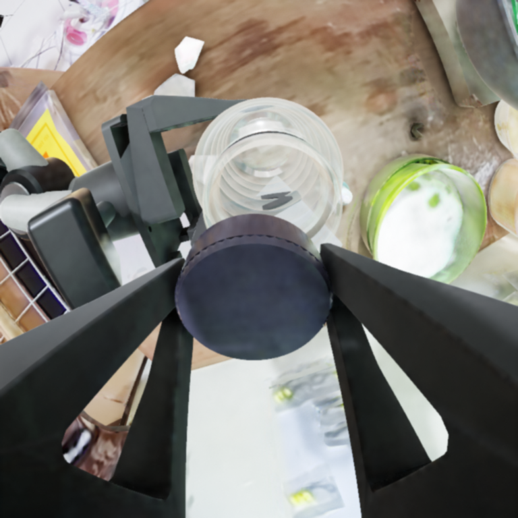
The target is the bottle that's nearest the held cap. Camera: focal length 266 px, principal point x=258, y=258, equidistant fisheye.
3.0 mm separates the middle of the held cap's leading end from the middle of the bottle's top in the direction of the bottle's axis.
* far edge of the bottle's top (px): x=272, y=271
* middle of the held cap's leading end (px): x=253, y=279
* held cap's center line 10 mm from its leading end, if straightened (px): x=252, y=302
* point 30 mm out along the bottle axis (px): x=280, y=275
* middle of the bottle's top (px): x=273, y=210
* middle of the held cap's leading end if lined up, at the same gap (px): x=273, y=214
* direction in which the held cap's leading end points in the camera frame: [-0.02, -0.49, 0.87]
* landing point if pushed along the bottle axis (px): x=254, y=273
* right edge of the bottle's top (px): x=343, y=211
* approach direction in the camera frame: [0.01, -0.50, 0.87]
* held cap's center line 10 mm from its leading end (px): x=254, y=302
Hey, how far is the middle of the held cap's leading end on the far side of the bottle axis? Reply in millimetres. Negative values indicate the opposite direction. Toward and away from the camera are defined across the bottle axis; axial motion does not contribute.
19.1
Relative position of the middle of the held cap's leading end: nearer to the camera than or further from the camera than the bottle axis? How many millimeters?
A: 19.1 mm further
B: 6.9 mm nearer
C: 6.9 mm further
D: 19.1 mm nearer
A
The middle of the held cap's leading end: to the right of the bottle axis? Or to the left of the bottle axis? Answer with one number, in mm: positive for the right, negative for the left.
-5.3
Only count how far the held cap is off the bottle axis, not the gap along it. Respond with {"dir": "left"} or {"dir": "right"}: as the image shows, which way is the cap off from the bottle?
{"dir": "left"}
